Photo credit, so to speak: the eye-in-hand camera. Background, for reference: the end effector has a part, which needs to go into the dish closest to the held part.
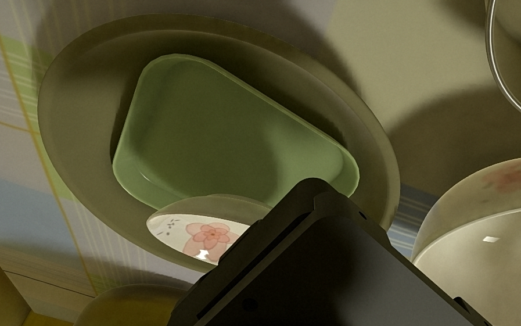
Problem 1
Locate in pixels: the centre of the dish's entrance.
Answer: (216, 196)

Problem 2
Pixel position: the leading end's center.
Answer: (243, 214)

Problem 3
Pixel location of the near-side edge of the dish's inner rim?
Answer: (255, 44)

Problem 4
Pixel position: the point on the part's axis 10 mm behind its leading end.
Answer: (239, 230)

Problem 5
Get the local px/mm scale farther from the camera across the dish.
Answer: 1.0

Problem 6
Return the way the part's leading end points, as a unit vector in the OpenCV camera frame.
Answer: [0.22, -0.92, 0.32]

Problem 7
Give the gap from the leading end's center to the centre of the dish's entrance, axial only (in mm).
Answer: 10

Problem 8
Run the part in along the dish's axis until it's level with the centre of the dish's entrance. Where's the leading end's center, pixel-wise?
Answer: (247, 201)

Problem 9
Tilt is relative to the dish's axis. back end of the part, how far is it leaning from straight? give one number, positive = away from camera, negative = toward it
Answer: +16°

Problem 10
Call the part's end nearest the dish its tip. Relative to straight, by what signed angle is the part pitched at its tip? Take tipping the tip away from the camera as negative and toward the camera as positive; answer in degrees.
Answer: +16°

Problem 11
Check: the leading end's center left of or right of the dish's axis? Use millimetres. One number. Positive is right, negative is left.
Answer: +19
